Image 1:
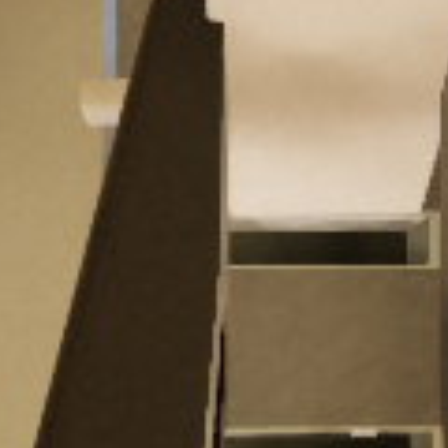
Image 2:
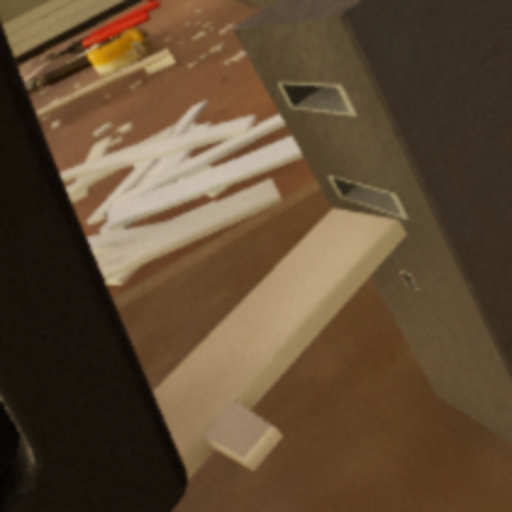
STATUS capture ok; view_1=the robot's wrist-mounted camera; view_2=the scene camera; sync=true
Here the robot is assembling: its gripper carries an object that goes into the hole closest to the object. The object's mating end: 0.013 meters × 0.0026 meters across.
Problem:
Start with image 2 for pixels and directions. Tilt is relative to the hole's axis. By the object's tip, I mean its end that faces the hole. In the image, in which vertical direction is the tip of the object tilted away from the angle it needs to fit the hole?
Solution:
Up

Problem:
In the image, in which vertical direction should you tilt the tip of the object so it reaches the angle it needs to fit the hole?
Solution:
Down

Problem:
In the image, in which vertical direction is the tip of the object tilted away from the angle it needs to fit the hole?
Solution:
Up

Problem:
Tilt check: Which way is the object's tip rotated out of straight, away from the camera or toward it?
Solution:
The tip is rotated 2.8° away from the camera.

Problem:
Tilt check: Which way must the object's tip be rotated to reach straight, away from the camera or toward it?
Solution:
The tip must be rotated 2.8° toward the camera.

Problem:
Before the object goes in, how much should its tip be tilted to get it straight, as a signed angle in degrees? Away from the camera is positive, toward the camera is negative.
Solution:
-2.8°

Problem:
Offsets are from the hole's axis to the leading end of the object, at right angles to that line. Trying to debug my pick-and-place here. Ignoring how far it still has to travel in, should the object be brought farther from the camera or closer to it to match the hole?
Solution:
Closer

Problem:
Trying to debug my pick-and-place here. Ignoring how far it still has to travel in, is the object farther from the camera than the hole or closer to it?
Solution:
Farther

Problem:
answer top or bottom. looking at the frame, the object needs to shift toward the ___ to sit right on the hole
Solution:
top

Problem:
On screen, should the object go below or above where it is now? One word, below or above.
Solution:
above

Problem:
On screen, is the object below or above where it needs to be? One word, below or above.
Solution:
below
